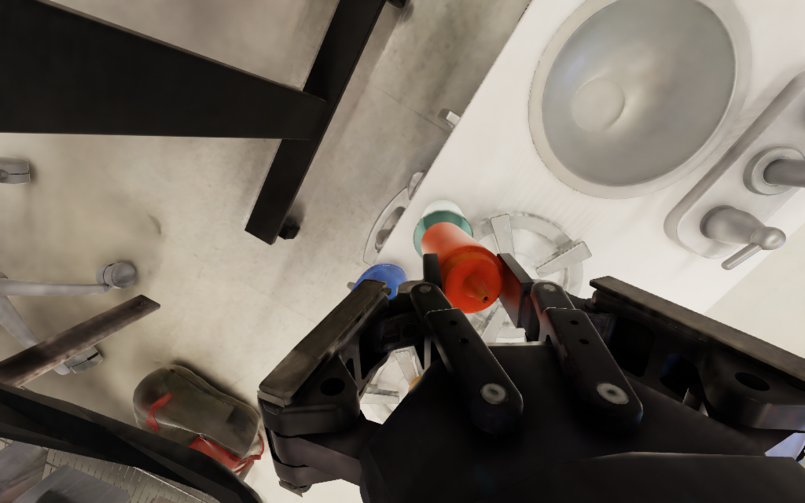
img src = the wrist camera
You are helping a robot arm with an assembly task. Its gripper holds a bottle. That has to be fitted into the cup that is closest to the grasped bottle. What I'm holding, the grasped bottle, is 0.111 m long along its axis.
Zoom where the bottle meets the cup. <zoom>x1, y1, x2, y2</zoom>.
<zoom>360, 160, 550, 350</zoom>
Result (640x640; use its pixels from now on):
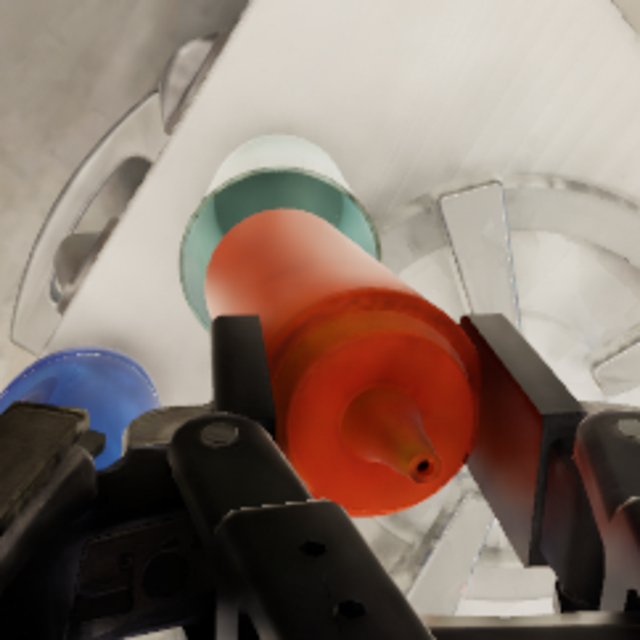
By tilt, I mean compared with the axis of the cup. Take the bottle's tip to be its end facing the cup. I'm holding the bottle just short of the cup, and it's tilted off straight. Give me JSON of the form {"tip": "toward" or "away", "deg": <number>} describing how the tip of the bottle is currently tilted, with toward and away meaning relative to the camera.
{"tip": "away", "deg": 4.8}
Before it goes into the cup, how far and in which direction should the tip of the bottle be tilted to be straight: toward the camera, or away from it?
4.8° toward the camera
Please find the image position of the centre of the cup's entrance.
(279, 266)
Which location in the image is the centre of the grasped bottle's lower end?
(280, 284)
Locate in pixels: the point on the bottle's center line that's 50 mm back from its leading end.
(324, 344)
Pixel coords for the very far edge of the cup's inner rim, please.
(281, 357)
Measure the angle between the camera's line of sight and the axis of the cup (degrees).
16.5 degrees
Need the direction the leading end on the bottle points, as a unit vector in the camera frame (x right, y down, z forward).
[-0.03, -0.23, 0.97]
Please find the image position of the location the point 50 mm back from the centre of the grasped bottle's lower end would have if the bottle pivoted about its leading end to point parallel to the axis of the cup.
(283, 368)
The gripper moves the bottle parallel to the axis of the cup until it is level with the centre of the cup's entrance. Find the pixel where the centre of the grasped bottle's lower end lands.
(280, 269)
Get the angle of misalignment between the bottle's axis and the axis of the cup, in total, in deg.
9.7 degrees
